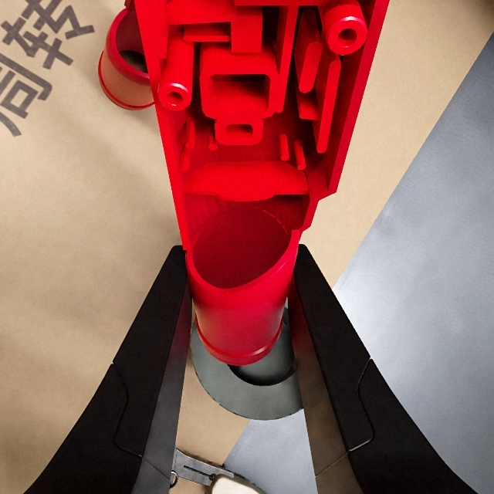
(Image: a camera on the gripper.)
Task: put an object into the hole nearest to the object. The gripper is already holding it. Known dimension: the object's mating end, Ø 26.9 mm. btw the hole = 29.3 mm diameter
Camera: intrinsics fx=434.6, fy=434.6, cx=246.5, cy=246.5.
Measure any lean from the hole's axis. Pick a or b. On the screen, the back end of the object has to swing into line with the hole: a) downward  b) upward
a

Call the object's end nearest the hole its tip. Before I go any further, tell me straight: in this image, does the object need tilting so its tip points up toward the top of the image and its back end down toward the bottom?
Yes

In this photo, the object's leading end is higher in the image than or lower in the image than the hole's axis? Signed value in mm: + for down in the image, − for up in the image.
-3.9

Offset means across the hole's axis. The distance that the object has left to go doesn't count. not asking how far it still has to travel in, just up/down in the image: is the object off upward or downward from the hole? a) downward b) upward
b

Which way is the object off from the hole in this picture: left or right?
left

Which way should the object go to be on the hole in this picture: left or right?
right

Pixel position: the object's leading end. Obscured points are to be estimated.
(239, 326)

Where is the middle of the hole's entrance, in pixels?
(263, 342)

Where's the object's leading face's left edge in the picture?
(198, 326)

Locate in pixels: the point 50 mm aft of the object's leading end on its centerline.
(240, 243)

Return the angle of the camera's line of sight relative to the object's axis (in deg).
22°

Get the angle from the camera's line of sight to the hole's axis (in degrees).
6°

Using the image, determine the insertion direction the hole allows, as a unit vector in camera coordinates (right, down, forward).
[-0.01, 0.30, 0.95]

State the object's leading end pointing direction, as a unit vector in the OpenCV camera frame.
[-0.02, 0.53, 0.85]

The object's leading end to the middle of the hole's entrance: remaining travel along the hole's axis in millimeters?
Unclear when looking along the axis: roughly 5 to 22 mm. A look from the side would settle it.

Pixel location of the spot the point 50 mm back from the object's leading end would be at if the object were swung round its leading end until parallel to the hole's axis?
(238, 297)

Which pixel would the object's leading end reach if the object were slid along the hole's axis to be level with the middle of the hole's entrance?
(239, 330)

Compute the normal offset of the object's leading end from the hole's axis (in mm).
9.2 mm
